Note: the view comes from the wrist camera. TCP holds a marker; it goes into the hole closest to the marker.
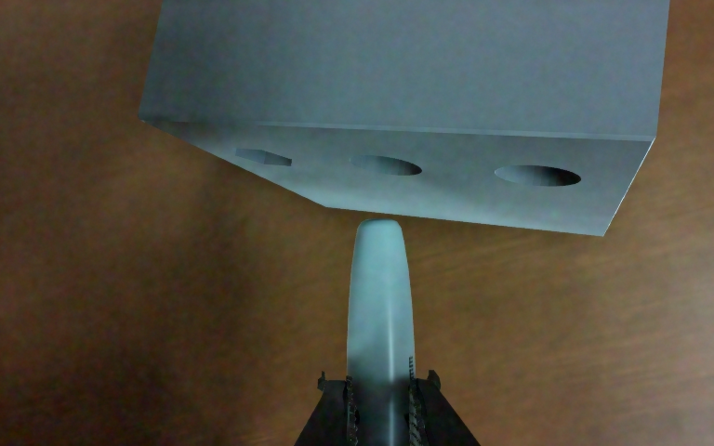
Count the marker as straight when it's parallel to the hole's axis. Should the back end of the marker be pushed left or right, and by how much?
Left, 10°

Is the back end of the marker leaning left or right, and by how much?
Right, 10°

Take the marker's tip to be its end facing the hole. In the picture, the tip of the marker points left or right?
left

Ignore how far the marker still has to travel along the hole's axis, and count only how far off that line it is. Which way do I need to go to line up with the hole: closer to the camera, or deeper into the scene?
Deeper into the scene.

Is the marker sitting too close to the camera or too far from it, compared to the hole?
Too close

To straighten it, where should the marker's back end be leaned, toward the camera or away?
It should be leaned toward the camera.

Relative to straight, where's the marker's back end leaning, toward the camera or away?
It's leaning away from the camera.
